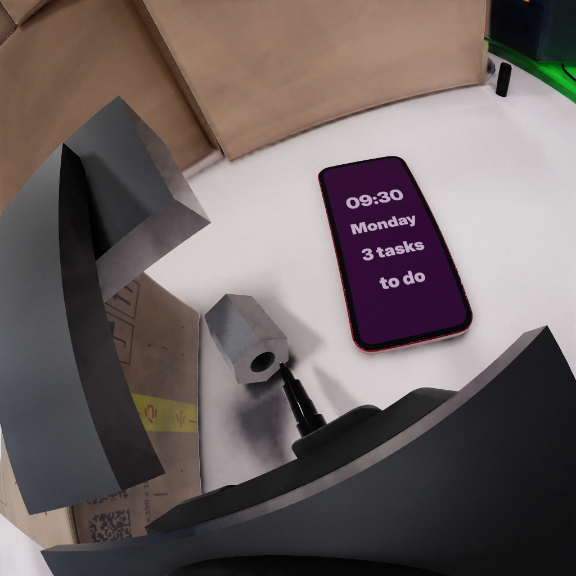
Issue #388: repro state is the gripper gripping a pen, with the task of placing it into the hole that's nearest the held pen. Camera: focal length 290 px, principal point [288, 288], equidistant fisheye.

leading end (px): [280, 362]
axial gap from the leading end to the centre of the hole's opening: 2.9 mm
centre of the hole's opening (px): [263, 362]
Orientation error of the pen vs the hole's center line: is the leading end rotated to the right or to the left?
right
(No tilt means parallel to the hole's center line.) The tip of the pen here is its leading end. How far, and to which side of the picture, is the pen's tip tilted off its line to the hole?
11° to the right
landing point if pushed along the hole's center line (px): [277, 358]
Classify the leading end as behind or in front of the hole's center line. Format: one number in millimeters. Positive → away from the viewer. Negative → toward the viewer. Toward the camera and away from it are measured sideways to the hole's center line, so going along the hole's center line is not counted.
5.6
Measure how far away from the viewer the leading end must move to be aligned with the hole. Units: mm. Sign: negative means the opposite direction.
-5.6
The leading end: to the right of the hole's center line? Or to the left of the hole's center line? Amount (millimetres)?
7.6 mm right
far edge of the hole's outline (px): [267, 368]
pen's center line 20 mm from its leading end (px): [295, 392]
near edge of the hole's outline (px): [257, 355]
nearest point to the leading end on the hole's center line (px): [265, 366]
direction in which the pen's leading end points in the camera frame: [-0.38, -0.63, 0.68]
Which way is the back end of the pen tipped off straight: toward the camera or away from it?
The back end is tipped away from the camera.
